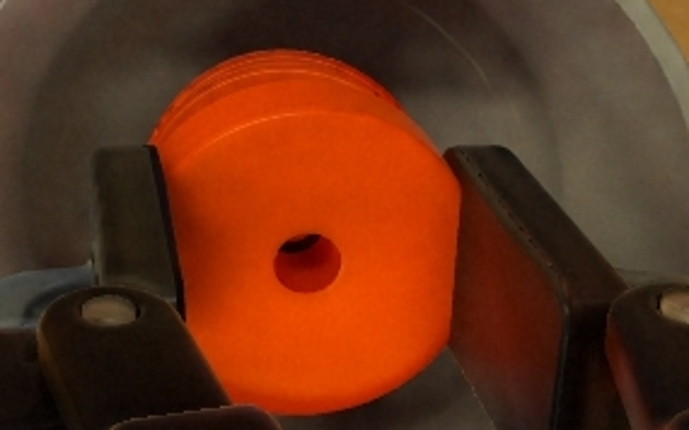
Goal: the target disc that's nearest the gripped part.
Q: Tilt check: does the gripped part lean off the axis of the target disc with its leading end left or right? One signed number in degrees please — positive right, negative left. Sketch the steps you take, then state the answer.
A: Leading end at [290, 229]
10 mm back along its center line: [306, 269]
If it were straight, that would be at [293, 241]
The difference has a component of 12.6 px right
At about 9.4 px/mm, that's 12.6 / 9.4 = 1.3 mm
Its back end leans asin(1.3 / 10) = 7° that way, so its leading end points left
Answer: -7
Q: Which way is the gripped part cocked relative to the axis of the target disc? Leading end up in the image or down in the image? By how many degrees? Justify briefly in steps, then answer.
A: Leading end at [290, 229]
10 mm back along its center line: [306, 269]
If it were straight, that would be at [293, 241]
The difference has a component of 28.4 px down in the image
At about 9.16 px/mm, that's 28.4 / 9.16 = 3.1 mm
Its back end leans asin(3.1 / 10) = 18° that way, so its leading end points up in the image
Answer: Up, 18°
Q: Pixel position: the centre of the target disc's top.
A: [286, 217]
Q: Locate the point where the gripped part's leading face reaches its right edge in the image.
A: [455, 223]
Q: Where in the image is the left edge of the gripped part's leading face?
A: [127, 234]
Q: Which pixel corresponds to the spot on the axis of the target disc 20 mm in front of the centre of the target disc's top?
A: [292, 241]
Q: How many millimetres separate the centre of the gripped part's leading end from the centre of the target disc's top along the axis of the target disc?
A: Unclear when looking along the axis: roughly 5 to 25 mm. A look from the side would settle it.
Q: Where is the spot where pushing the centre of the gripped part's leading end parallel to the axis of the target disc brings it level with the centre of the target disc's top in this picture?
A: [287, 216]
